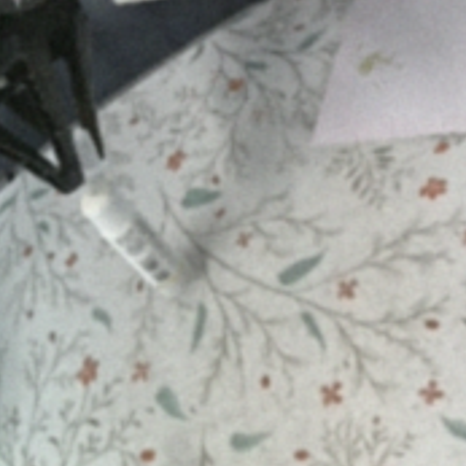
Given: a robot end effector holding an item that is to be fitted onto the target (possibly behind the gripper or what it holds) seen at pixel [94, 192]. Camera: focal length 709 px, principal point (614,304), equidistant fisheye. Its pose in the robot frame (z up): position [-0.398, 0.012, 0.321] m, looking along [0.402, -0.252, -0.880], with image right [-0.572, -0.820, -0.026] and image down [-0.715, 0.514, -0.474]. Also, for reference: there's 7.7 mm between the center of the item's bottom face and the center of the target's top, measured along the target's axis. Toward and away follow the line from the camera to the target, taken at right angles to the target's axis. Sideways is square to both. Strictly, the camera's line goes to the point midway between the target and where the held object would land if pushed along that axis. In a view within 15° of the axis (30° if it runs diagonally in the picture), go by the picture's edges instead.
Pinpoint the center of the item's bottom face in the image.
(86,183)

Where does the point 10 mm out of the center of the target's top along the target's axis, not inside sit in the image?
(84,181)

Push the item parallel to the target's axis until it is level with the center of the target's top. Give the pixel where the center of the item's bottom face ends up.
(94,192)

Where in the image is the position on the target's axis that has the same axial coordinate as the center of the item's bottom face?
(86,184)

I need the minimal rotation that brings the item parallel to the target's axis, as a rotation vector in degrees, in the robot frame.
[-7, -23, 0]

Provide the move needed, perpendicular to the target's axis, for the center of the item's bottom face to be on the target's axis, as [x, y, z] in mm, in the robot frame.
[-0.4, -0.1, 0.0]

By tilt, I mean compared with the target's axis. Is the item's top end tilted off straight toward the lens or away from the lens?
Away from the lens, 19 degrees.

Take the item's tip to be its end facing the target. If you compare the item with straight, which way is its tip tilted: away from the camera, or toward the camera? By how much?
Toward the camera, 19 degrees

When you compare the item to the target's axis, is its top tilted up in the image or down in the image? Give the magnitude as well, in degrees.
15° up

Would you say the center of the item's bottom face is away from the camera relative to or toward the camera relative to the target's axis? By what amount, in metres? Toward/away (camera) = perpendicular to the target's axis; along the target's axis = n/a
Can't tell exactly from this view: probably between 0.0070 m toward and 0.0050 m away. I'd look again from closer, or from another side.

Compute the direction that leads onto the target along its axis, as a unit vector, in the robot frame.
[0.00, 0.00, -1.00]
